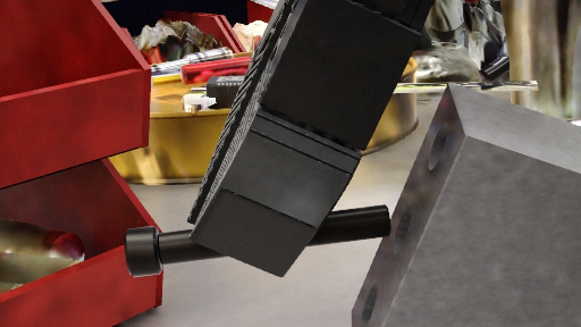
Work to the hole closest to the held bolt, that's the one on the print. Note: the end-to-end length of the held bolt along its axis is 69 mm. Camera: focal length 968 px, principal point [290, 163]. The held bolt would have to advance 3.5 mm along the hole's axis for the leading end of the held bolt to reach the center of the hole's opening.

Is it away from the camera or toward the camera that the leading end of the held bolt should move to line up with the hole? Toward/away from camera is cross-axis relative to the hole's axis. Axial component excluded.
toward
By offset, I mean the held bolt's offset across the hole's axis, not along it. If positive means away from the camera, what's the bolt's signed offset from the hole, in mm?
+3.1 mm
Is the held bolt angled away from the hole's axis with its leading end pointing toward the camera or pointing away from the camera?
toward
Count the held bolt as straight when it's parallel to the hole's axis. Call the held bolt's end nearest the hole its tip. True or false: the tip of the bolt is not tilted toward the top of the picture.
False
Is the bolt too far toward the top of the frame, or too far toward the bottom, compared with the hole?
Too far toward the top
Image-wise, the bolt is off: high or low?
High
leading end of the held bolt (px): [388, 220]
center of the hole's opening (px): [402, 229]
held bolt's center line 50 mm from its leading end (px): [200, 244]
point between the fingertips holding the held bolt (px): [236, 243]
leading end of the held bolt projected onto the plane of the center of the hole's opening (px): [401, 224]
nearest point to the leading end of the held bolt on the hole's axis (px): [389, 225]
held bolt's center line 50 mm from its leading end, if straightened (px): [207, 161]
